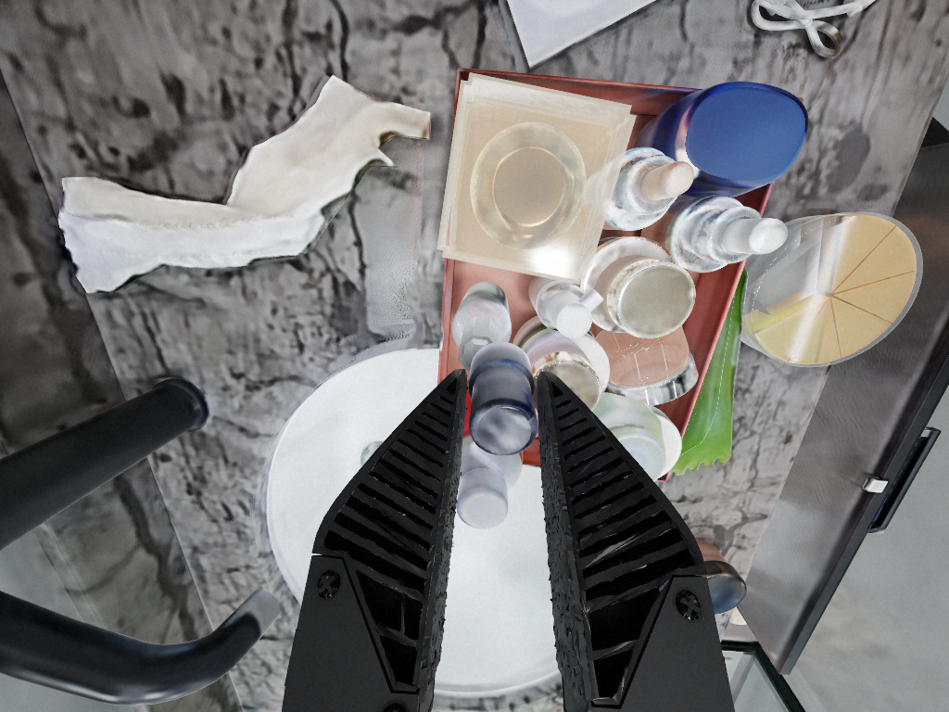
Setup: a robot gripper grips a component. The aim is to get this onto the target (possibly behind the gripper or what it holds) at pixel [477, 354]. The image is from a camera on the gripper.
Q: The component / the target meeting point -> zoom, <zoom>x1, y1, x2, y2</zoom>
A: <zoom>440, 310, 590, 460</zoom>
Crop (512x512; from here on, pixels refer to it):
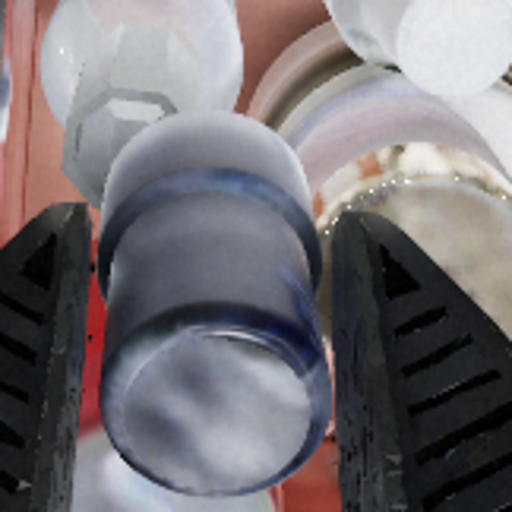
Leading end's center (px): (205, 203)
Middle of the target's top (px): (128, 152)
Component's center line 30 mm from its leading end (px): (214, 375)
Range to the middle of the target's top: 13.5 cm
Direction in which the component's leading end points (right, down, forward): [0.05, -0.42, 0.91]
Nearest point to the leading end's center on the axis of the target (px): (121, 202)
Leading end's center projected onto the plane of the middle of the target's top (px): (204, 153)
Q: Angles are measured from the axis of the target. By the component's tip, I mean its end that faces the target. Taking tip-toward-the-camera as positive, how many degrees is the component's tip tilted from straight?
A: 5 degrees
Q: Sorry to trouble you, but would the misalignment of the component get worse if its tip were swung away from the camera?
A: No
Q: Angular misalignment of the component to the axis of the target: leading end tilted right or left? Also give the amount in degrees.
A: Left, 1°
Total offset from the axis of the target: 9 mm
